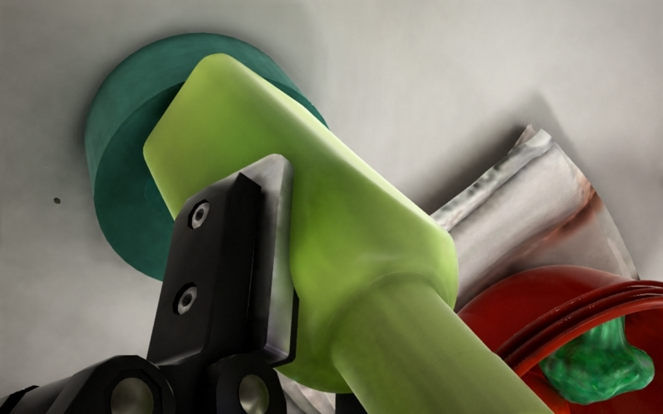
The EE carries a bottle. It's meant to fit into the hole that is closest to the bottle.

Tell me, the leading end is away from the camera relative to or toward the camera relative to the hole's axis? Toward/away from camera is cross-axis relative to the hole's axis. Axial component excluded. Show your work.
Leading end at (230, 136), hole at (224, 190)
Gap along the axis ≈ 12.1 mm
Pushed straight in, it lands at (219, 117)
Its miss has a component of 67.5 px toward the camera
Scale that way ≈ 2.86 px/mm
Offset = 67.5 / 2.86 = 23.6 mm
Final answer: toward
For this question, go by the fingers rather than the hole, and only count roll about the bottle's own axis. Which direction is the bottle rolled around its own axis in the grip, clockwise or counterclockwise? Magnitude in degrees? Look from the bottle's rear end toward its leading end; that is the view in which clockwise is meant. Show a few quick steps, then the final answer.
Across its leading end, its midline runs from (193, 188) to (268, 81)
Square in the fingers, that would run from (189, 186) to (272, 84)
So it's rolled about 4° counterclockwise
Final answer: counterclockwise, 4°
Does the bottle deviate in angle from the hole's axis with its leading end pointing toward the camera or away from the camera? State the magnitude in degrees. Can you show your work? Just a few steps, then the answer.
If it were straight, the bottle would be seen about 30° from end-on
It's seen about 28° from end-on
Its rear end leans 30 - 28 = 2° toward the camera, so its leading end points away from the camera
Final answer: away, 2°
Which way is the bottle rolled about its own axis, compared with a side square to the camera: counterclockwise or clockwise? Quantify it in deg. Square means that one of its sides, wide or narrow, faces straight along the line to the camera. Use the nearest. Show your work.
Across its leading end, its midline runs from (193, 188) to (268, 81)
Square to the camera, that would run from (176, 176) to (283, 96)
So it's rolled about 20° counterclockwise
Final answer: counterclockwise, 20°
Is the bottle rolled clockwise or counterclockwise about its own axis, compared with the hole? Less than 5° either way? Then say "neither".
counterclockwise
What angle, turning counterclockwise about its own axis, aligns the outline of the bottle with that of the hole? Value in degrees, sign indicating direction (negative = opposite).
-16
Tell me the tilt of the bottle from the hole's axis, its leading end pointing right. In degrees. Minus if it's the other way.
-3
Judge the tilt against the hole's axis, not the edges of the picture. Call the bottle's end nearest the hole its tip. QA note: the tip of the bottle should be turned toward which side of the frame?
Right
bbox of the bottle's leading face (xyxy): [131, 41, 319, 215]
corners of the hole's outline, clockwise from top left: (133, 190), (233, 109), (305, 191), (217, 261)
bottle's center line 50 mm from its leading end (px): (297, 224)
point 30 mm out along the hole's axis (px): (251, 245)
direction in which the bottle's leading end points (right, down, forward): [-0.41, -0.47, 0.78]
